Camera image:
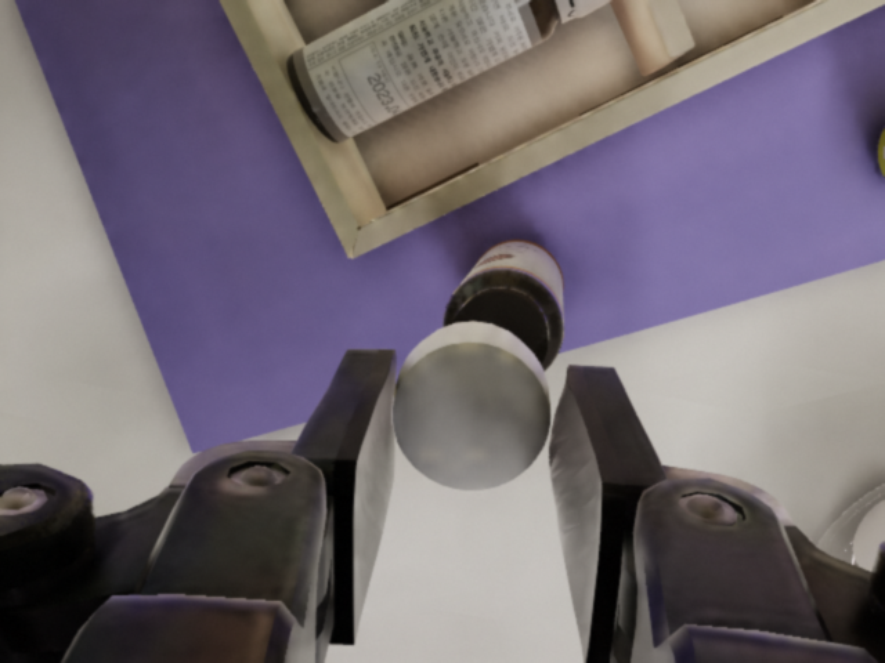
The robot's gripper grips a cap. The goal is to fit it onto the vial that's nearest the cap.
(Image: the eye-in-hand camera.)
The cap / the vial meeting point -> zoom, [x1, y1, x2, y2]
[320, 230, 600, 510]
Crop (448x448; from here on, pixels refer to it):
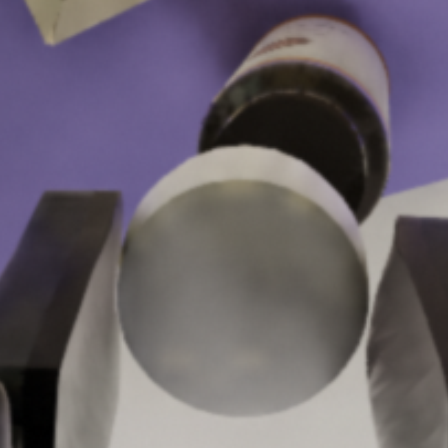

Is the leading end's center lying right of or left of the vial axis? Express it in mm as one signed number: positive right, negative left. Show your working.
Leading end at (244, 252), vial at (286, 176)
Gap along the axis ≈ 28.4 mm
Pushed straight on, it lands at (269, 181)
Its miss has a component of 16.1 px left
Scale that way ≈ 8.61 px/mm
Offset = 16.1 / 8.61 = 1.9 mm
So: -1.9

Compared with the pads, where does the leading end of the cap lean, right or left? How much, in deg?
Right, 1 degree

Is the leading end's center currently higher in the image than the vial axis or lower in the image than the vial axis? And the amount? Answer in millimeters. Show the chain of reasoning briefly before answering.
Leading end at (244, 252), vial at (286, 176)
Gap along the axis ≈ 28.4 mm
Pushed straight on, it lands at (269, 181)
Its miss has a component of 6.3 px down in the image
Scale that way ≈ 8.42 px/mm
Offset = 6.3 / 8.42 = 0.7 mm
So: Lower, 0.7 mm

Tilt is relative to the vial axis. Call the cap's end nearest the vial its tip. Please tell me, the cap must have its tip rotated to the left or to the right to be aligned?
To the right.
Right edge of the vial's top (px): (366, 178)
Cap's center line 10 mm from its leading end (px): (241, 287)
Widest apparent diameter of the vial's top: 158 px
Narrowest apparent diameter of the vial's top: 151 px
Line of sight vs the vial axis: 14 degrees
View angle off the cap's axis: 18 degrees
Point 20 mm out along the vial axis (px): (271, 221)
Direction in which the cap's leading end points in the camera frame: [0.06, -0.23, 0.97]
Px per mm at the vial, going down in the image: 8.4
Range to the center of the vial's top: 14.2 cm
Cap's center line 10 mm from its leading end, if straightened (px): (231, 286)
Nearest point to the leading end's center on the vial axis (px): (264, 245)
